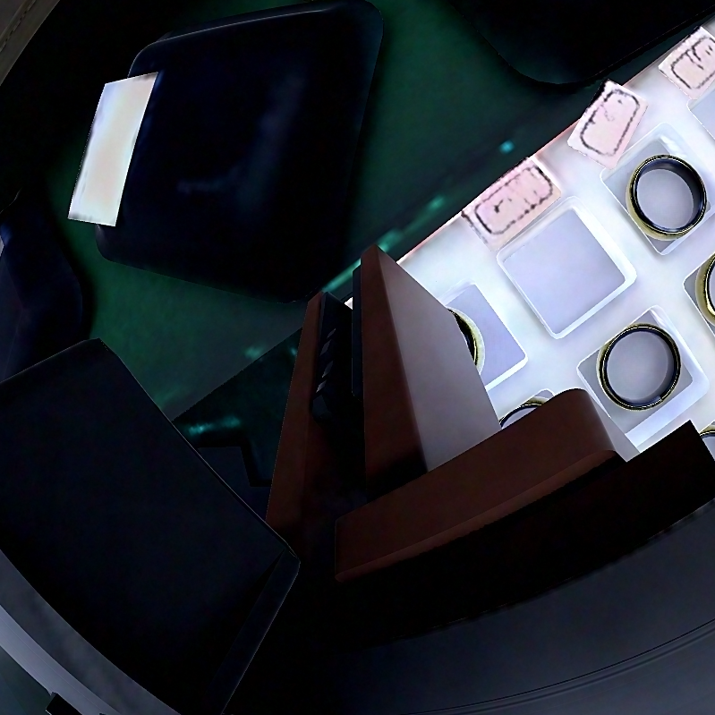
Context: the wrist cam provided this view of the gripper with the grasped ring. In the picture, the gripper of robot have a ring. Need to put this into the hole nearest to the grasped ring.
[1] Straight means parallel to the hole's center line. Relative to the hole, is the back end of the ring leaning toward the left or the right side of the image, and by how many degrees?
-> Toward the left side, 7 degrees
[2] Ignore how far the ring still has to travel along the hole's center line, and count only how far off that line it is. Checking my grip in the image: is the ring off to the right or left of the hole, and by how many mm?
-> Left, 3 mm
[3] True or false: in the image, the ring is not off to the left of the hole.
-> False
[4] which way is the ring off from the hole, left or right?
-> left
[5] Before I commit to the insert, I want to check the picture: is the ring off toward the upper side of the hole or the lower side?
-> It's off toward the lower side in the picture.
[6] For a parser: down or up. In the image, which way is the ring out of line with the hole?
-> down
